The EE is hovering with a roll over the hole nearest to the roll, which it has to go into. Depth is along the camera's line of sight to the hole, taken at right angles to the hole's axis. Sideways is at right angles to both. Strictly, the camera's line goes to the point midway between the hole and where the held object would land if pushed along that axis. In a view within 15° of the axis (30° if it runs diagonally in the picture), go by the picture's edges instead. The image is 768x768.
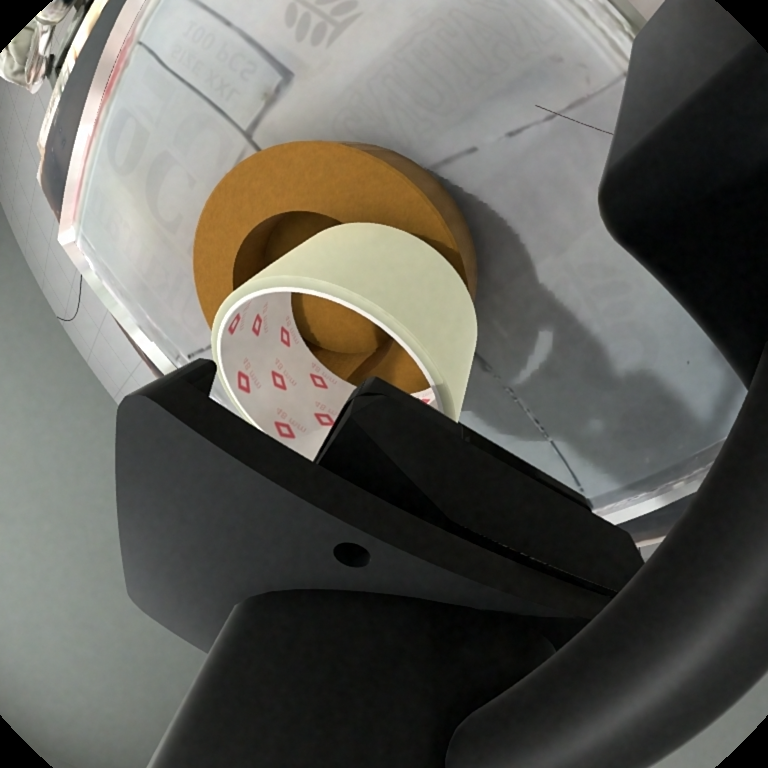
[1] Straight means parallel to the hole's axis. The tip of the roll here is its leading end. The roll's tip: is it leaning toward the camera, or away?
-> toward
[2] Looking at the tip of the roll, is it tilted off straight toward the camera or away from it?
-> Toward
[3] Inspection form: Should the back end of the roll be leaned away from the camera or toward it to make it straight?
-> The back end should be leaned 4° toward the camera.
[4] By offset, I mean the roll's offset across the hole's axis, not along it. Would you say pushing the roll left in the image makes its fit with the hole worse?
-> No
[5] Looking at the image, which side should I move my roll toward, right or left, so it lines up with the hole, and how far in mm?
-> Left, 26.3 mm
